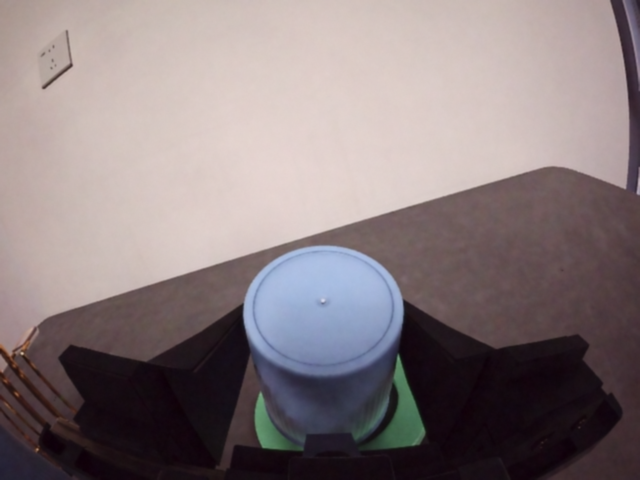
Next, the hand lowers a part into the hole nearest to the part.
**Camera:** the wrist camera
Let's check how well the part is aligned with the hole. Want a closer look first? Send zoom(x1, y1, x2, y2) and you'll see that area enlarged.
zoom(160, 110, 520, 470)
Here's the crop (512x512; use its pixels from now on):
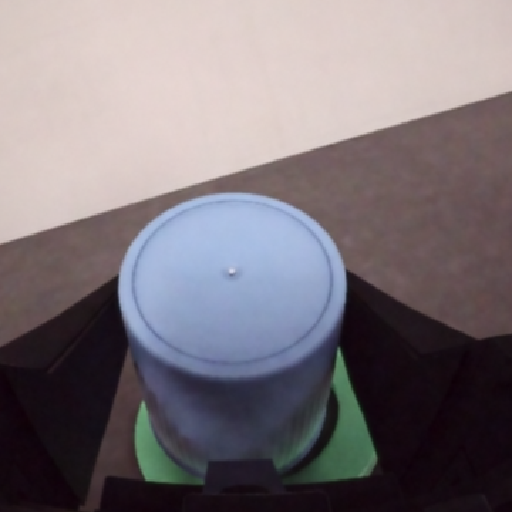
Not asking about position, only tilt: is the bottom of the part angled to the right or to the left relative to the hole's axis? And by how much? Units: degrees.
Left, 7 degrees
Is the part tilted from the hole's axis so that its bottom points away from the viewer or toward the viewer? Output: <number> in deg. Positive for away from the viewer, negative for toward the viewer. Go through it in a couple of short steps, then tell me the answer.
If it were straight, the part would be seen about 35° from end-on
It's seen about 17° from end-on
Its rear end leans 35 - 17 = 18° toward the viewer, so its bottom points away from the viewer
=> 18
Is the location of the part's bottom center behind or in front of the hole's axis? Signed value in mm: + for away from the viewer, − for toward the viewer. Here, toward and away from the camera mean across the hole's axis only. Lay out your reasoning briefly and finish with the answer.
Bottom at [236, 400], hole at [254, 410]
Gap along the axis ≈ 21.2 mm
Pushed straight in, it lands at [246, 421]
Its miss has a component of 7.1 px toward the viewer
Scale that way ≈ 1.56 px/mm
Offset = 7.1 / 1.56 = 4.6 mm
=> -4.6
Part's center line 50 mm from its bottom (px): [235, 360]
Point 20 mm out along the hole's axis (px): [245, 390]
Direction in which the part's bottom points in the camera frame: [0.03, 0.75, 0.66]
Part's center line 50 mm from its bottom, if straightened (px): [206, 333]
